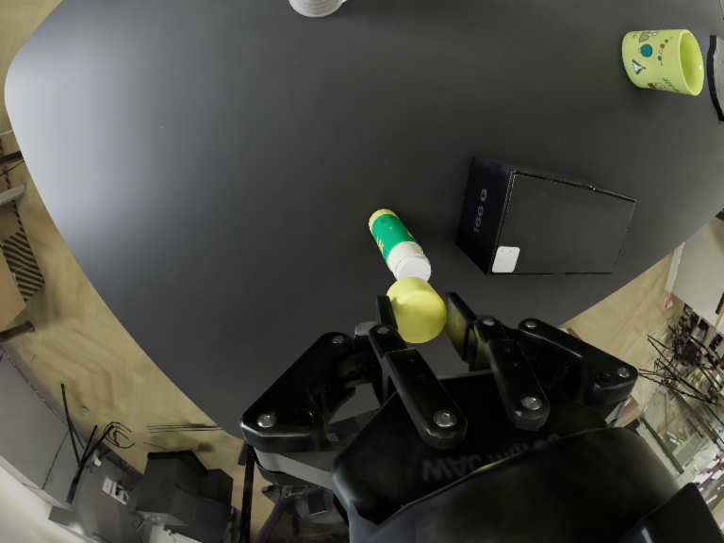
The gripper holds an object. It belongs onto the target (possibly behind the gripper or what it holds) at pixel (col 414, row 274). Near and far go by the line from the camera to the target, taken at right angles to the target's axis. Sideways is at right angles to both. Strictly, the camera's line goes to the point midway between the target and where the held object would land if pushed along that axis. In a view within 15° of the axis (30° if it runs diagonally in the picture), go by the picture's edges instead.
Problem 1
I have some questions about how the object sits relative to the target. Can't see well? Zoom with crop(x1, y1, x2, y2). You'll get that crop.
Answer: crop(340, 240, 470, 370)
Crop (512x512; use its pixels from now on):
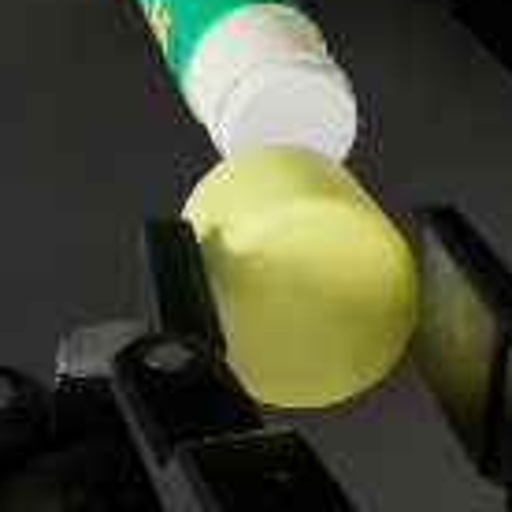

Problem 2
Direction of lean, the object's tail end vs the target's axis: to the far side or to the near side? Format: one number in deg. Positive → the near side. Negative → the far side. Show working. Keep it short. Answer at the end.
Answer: Leading end at x=276, y=240
20 mm back along its center line: x=300, y=285
If it were straight, that would be at x=313, y=316
The difference has a component of 29.9 px to the near side
At about 5.38 px/mm, that's 29.9 / 5.38 = 5.6 mm
Its tail end leans asin(5.6 / 20) = 16° that way, so its leading end points to the far side
=> 16
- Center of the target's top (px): x=293, y=133
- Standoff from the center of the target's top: 32.2 mm
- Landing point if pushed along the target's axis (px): x=226, y=140
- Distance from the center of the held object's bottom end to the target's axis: 12.5 mm
